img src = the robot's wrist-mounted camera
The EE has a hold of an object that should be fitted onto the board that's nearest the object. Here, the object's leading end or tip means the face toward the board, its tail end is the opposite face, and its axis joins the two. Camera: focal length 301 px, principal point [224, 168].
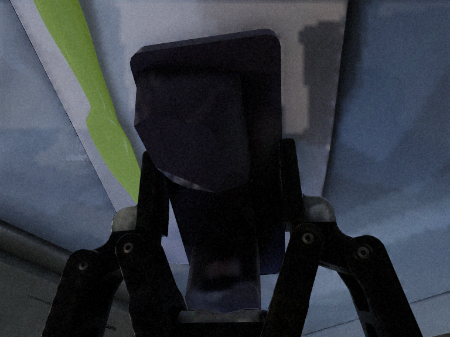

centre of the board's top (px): [199, 143]
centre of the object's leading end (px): [225, 179]
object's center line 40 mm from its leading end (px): [221, 239]
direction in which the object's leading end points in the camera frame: [0.04, -0.60, 0.80]
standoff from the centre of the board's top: 32.6 mm
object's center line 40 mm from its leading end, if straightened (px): [215, 243]
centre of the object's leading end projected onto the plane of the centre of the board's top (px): [230, 143]
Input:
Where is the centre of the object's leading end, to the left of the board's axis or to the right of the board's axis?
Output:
right
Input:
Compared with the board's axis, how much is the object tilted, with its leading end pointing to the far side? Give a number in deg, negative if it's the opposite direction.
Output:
5
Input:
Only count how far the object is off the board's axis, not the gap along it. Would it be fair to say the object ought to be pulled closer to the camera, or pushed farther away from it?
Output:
pushed
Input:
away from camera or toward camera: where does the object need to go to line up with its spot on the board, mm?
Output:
away from camera, 4.9 mm
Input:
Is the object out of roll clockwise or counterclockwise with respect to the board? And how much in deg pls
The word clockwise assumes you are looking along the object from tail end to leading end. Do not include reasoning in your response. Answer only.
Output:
counterclockwise, 2°
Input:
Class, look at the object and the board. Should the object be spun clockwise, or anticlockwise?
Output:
clockwise
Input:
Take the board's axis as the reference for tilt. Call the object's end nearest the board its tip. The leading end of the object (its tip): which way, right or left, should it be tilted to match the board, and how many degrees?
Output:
Right, 3°
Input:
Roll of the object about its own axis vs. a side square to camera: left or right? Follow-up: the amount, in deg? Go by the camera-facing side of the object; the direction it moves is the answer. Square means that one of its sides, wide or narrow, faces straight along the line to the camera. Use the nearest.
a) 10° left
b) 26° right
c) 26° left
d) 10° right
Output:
a
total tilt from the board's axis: 6°
